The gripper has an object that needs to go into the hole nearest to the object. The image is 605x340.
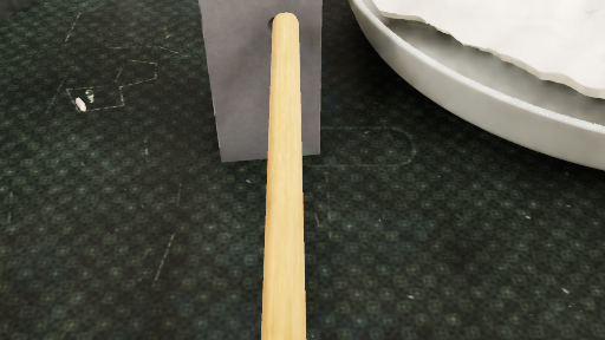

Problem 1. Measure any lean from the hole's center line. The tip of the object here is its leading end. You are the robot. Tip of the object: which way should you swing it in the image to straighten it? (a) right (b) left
b

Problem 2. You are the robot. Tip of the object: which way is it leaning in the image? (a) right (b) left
a

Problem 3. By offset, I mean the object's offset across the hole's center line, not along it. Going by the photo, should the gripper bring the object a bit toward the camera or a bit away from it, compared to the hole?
A bit away from the camera, 4.3 mm.

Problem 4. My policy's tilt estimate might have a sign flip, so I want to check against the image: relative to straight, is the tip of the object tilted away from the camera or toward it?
The tip is tilted toward the camera.

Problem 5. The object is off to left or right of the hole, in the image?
Right
